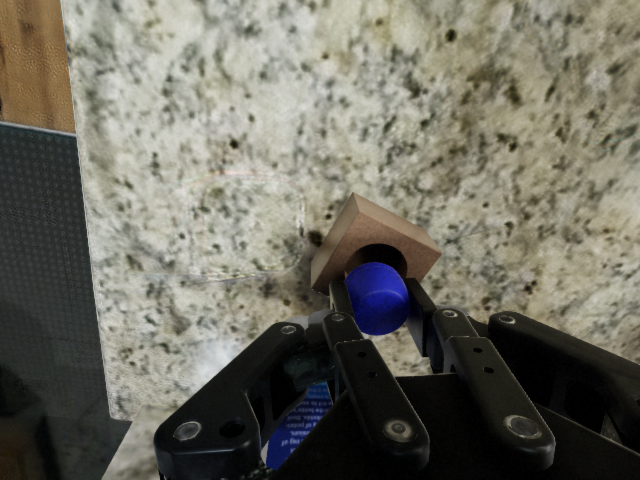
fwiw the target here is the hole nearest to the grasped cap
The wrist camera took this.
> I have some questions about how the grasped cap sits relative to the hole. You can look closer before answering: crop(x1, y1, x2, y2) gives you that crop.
crop(310, 220, 440, 350)
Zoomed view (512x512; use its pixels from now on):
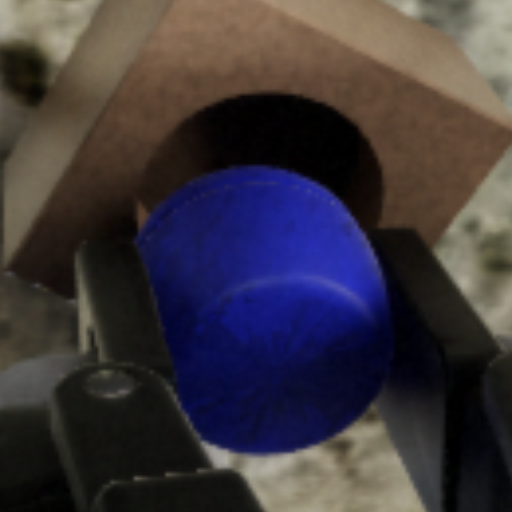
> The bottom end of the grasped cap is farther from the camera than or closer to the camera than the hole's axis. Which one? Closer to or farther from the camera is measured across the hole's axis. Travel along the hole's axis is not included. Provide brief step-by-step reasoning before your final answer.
Leading end at (242, 260), hole at (260, 204)
Gap along the axis ≈ 2.7 mm
Pushed straight in, it lands at (239, 249)
Its miss has a component of 37.5 px farther from the camera
Scale that way ≈ 6.51 px/mm
Offset = 37.5 / 6.51 = 5.8 mm
=> Farther
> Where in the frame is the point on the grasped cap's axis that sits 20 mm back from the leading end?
(269, 355)
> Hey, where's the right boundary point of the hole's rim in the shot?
(381, 169)
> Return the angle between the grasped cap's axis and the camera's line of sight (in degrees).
35°
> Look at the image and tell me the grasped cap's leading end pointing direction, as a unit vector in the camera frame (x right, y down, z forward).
[-0.02, -0.43, 0.90]
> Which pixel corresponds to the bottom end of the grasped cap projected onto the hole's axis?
(263, 214)
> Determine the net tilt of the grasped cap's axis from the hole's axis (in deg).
1°
